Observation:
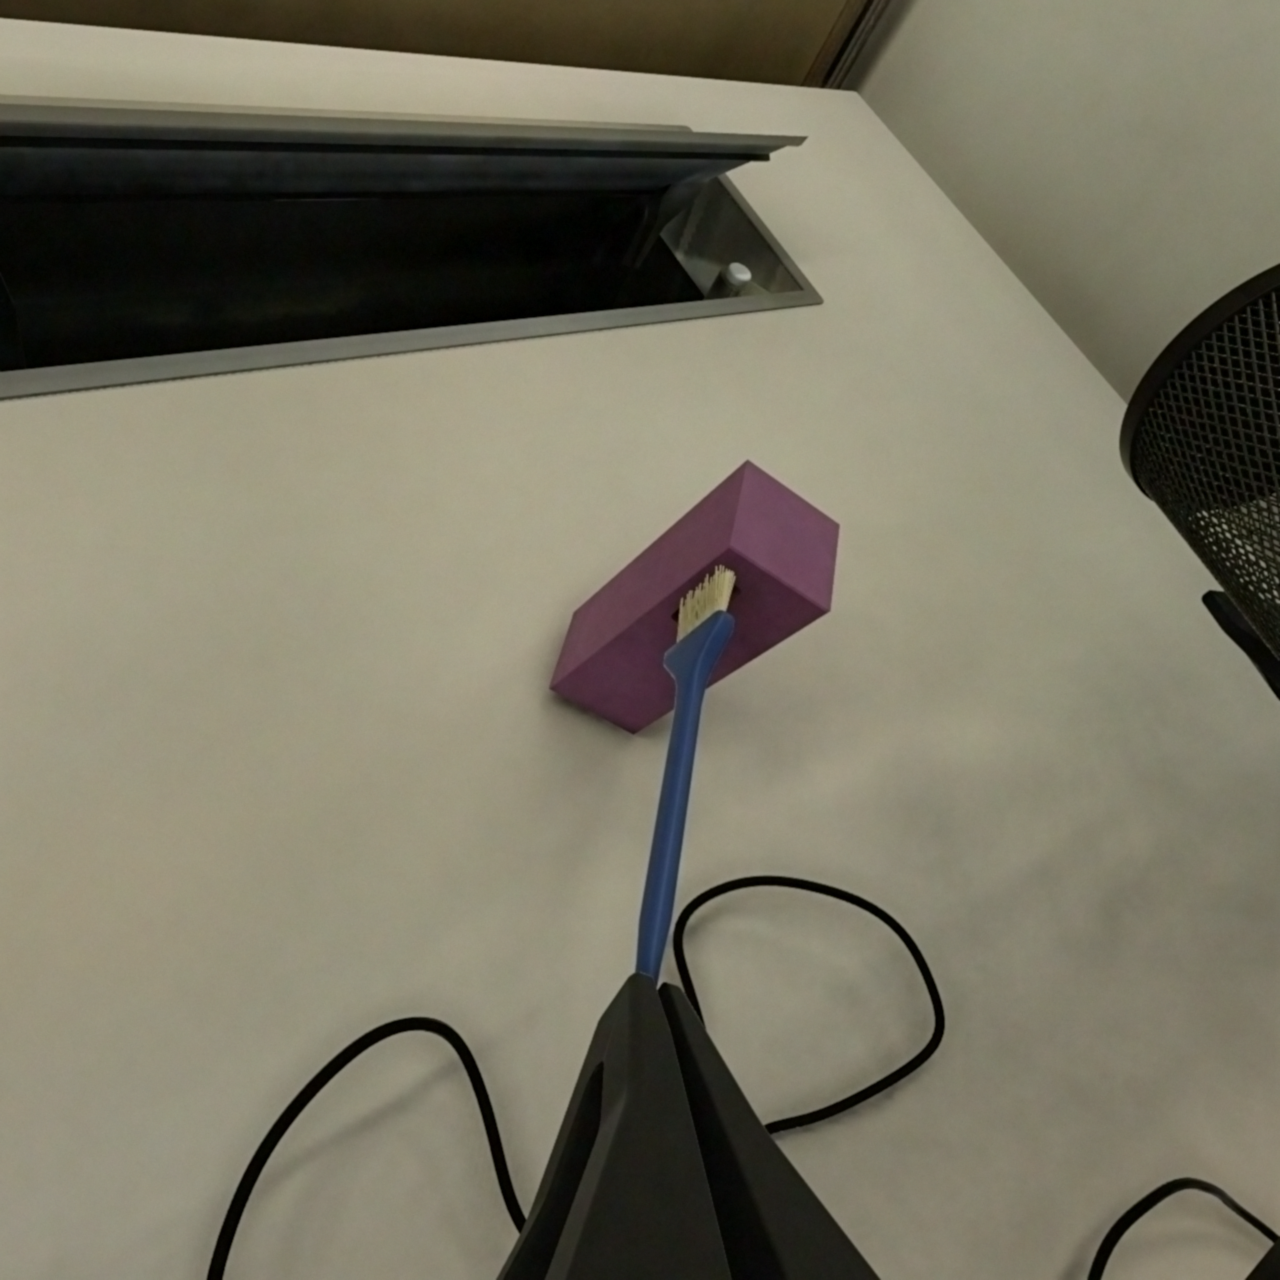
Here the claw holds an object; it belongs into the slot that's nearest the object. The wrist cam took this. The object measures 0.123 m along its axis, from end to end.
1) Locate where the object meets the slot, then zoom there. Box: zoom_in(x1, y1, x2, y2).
zoom_in(480, 310, 1000, 830)
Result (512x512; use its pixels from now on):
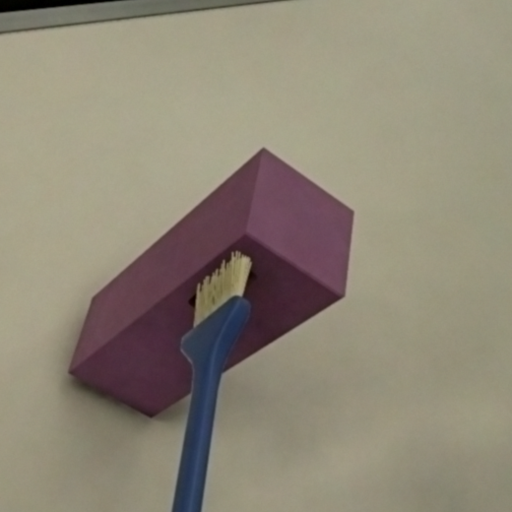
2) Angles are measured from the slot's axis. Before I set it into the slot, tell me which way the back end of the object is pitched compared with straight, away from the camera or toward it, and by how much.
Toward the camera by 7°
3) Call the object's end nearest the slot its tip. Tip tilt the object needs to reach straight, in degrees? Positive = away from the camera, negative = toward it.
-7°
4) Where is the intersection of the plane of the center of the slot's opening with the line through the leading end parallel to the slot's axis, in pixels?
(227, 251)
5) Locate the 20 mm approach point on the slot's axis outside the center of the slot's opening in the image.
(208, 349)
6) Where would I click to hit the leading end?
(222, 273)
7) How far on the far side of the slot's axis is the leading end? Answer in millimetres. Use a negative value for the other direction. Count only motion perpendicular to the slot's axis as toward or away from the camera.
-15
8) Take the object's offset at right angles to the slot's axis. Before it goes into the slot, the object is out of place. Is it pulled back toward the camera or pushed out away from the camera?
Pulled back
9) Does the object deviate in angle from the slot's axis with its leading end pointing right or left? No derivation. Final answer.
Left
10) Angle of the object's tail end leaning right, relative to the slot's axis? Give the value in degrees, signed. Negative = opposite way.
2
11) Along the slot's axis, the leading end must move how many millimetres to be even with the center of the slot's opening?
8 mm
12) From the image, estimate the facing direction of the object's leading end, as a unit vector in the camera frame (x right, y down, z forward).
[0.16, -0.71, 0.69]
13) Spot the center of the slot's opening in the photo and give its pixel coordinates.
(221, 290)
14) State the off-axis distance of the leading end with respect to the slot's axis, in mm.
15
